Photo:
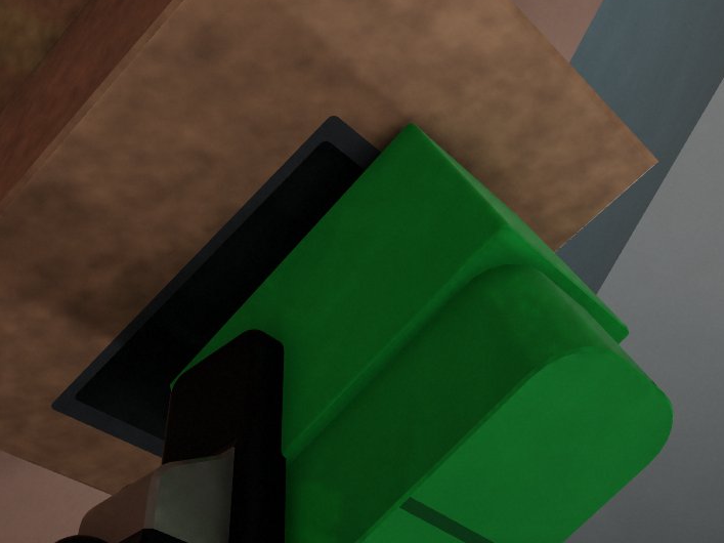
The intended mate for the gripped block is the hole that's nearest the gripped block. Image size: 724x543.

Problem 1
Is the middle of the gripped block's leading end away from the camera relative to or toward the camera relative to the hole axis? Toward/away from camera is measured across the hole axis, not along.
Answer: Toward
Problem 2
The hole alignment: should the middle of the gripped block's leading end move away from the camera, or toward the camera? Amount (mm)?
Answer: Away, 2.8 mm
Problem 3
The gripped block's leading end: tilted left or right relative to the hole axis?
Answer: Left
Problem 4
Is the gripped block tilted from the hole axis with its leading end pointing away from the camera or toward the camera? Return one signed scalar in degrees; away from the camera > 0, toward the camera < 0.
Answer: 4.4
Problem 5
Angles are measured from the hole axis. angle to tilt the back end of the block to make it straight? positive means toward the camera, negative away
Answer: -4.4°
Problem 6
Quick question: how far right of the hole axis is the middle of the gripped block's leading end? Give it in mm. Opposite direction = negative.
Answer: 14.9
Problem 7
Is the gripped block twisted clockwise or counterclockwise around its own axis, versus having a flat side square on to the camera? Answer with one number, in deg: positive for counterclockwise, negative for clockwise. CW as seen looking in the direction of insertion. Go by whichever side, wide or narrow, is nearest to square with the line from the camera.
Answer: 22.9
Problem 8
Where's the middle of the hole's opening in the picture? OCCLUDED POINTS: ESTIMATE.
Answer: (267, 322)
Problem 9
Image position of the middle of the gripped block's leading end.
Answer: (347, 301)
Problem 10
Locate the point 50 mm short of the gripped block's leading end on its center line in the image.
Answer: (453, 502)
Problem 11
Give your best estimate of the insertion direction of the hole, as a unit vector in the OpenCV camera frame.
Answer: [-0.22, -0.56, 0.79]
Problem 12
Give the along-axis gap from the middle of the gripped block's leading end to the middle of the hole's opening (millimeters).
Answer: 4.2 mm
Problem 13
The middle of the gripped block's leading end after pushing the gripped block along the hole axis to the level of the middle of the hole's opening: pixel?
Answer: (342, 287)
